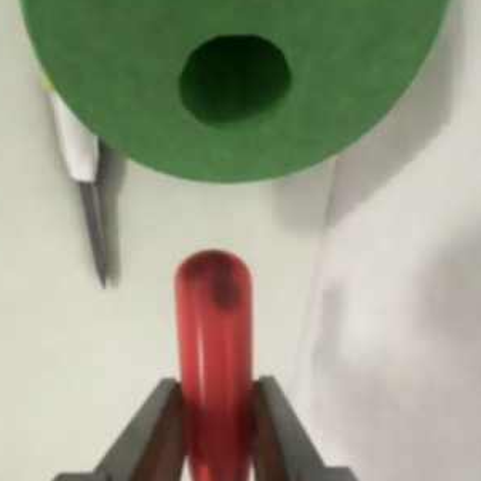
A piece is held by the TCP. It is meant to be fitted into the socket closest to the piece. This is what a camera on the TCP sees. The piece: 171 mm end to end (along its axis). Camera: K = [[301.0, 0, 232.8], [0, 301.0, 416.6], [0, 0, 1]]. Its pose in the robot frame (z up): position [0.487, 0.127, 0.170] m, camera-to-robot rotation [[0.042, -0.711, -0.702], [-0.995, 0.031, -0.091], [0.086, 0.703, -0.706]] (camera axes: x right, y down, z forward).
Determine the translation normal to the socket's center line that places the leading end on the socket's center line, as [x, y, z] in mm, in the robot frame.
[2.9, -5.3, 4.4]

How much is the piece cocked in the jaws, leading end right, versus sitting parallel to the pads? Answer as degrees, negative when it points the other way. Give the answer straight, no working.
0

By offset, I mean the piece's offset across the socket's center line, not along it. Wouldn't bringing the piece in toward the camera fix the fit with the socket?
Yes

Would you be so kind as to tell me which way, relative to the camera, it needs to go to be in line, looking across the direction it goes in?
Toward the camera

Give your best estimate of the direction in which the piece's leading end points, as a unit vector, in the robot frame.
[0.85, 0.01, -0.52]
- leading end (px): (212, 252)
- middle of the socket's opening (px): (235, 90)
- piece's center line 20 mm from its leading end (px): (215, 344)
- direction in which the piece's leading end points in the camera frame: [-0.02, -0.97, -0.23]
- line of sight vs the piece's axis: 75°
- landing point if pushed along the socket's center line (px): (206, 111)
